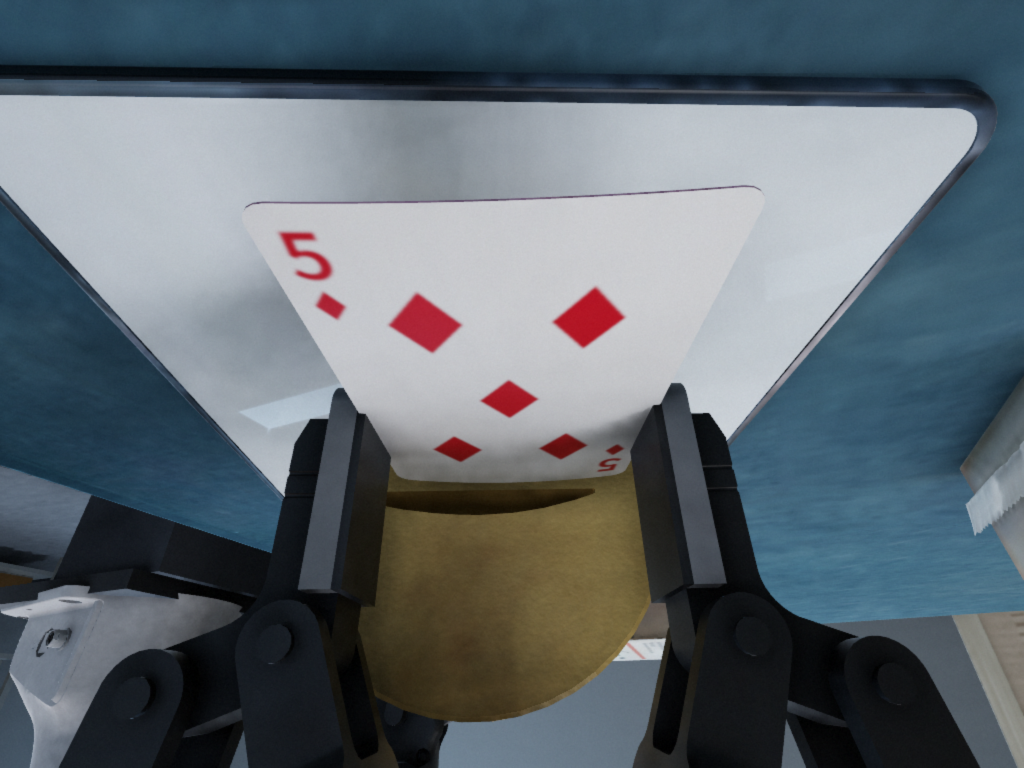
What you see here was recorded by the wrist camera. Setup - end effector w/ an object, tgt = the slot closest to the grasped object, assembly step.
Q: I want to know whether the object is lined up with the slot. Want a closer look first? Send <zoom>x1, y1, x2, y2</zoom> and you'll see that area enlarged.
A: <zoom>240, 50, 820, 630</zoom>
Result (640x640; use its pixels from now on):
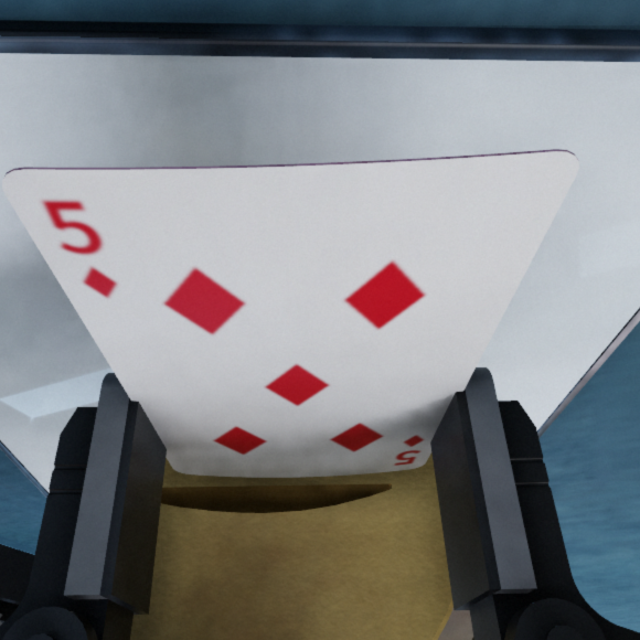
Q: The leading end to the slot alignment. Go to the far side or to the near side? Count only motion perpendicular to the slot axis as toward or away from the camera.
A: Near side
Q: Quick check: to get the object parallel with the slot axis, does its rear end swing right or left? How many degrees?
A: Right, 1.8 degrees
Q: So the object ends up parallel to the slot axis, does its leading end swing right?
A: No
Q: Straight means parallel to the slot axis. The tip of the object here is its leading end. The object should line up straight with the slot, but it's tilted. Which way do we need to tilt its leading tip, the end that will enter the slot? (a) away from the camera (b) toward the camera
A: b
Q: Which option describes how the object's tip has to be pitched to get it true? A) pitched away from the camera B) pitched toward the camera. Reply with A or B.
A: B
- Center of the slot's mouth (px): (263, 499)
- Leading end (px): (299, 473)
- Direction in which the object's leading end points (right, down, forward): [0.01, 0.49, 0.87]
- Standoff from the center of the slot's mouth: 7.8 mm
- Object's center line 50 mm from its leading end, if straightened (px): (307, 341)
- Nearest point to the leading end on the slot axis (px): (262, 486)
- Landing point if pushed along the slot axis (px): (298, 486)
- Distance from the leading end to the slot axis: 8.7 mm
